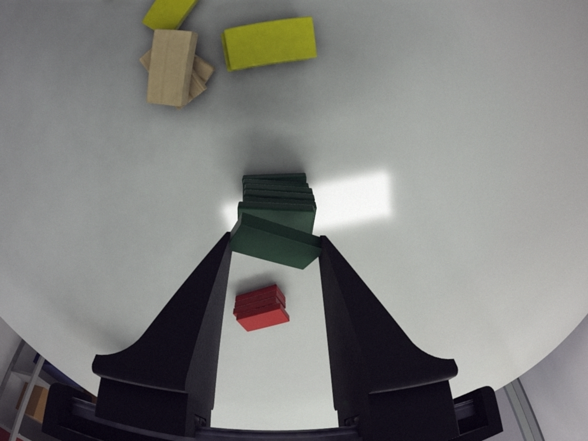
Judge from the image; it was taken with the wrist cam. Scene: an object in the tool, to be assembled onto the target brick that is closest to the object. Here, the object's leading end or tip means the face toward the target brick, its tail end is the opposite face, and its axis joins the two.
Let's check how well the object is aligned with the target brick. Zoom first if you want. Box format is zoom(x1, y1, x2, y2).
zoom(200, 120, 360, 280)
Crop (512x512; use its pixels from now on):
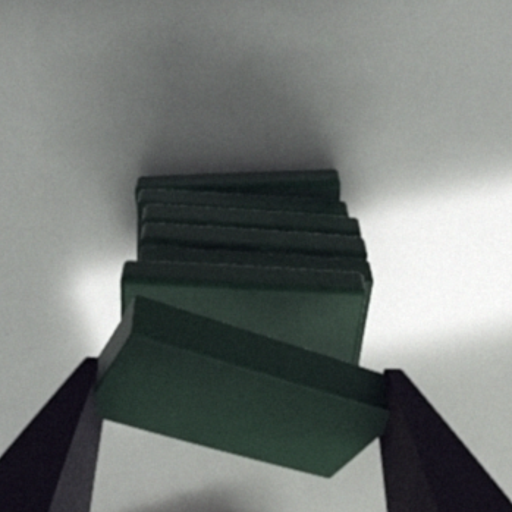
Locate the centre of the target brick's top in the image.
(239, 336)
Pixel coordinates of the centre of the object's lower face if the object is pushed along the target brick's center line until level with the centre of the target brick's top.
(242, 292)
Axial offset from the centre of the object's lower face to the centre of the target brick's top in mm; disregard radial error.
23.0 mm
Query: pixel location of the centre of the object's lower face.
(242, 376)
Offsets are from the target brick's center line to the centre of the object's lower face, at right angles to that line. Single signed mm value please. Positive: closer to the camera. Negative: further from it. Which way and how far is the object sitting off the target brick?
9.2
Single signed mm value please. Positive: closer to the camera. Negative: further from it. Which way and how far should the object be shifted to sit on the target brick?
-9.2
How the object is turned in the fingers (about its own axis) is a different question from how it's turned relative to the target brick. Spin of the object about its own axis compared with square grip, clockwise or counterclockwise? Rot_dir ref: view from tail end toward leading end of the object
clockwise
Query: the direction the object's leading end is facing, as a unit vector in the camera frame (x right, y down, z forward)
[-0.03, -0.78, 0.63]
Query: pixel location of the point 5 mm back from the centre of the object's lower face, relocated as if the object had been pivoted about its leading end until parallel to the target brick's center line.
(242, 398)
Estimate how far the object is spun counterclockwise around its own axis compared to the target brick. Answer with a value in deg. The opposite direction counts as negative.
-23.1
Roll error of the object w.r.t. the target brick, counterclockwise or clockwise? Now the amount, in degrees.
23.1° clockwise
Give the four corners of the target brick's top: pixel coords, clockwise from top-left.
(117, 277), (368, 290), (352, 389), (119, 379)
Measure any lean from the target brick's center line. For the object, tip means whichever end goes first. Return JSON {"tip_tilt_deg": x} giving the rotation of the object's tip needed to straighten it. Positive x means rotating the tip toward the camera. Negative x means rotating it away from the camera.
{"tip_tilt_deg": -16.0}
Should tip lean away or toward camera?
away
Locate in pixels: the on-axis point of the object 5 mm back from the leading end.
(242, 404)
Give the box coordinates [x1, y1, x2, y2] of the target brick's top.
[117, 277, 368, 389]
